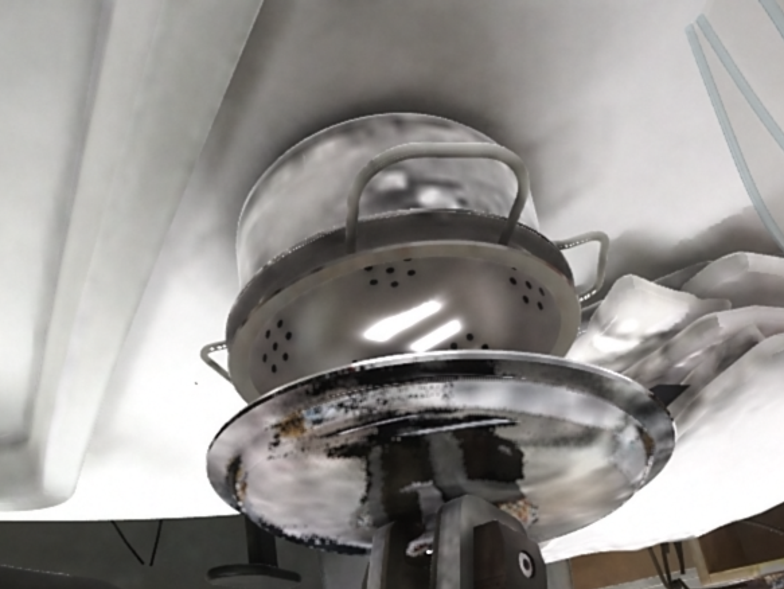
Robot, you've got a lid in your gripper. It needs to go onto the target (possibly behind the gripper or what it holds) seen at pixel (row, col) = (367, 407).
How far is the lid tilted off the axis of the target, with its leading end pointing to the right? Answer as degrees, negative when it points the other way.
6
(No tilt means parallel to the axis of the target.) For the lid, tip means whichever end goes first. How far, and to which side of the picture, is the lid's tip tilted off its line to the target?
6° to the right
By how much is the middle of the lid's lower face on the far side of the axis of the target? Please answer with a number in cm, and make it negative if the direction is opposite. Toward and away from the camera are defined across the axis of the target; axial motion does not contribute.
-2.97
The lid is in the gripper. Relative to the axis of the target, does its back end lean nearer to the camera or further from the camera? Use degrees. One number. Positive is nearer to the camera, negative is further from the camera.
5
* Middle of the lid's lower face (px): [438, 481]
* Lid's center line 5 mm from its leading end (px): [439, 502]
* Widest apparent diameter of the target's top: 360 px
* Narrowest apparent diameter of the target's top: 186 px
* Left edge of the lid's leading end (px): [226, 498]
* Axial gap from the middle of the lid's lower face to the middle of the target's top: 4.49 cm
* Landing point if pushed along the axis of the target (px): [406, 305]
